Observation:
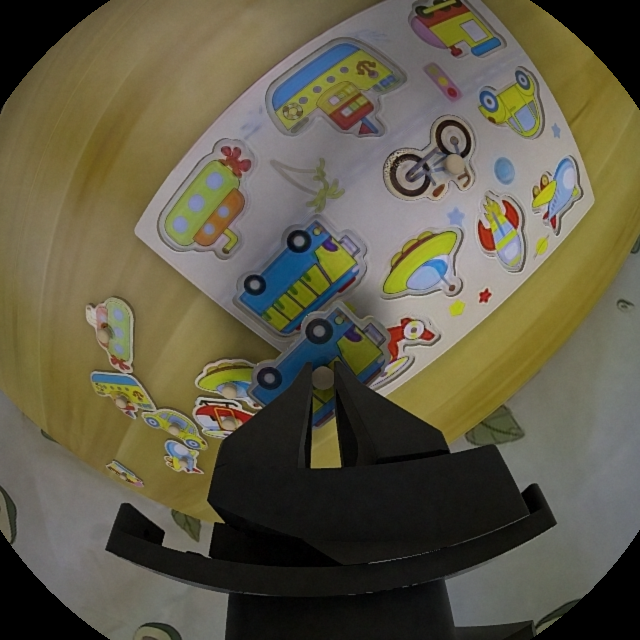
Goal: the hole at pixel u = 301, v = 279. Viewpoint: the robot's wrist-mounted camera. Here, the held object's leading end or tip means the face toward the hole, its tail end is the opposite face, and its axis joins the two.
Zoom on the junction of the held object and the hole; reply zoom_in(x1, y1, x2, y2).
zoom_in(110, 180, 440, 510)
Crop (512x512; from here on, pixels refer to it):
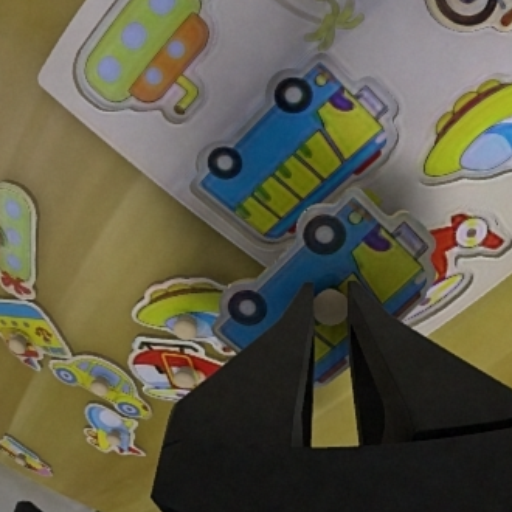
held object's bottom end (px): [327, 292]
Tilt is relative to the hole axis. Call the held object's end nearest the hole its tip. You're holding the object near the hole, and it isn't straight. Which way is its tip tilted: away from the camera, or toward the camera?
away
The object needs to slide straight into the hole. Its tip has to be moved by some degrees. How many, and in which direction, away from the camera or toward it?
16 degrees, toward the camera.
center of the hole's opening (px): [297, 154]
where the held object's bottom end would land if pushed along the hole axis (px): [322, 243]
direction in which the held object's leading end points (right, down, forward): [-0.04, -0.21, 0.98]
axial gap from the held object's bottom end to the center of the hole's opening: 32.3 mm
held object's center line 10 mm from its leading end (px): [329, 304]
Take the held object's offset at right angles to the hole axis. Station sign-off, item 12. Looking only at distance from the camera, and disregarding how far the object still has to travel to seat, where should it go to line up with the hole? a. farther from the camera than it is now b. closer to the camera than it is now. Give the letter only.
b
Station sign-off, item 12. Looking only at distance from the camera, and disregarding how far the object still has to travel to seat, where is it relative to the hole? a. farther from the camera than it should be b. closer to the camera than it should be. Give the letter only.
a
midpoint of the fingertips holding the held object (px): [330, 297]
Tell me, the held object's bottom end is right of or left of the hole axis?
right
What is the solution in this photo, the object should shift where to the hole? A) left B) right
A
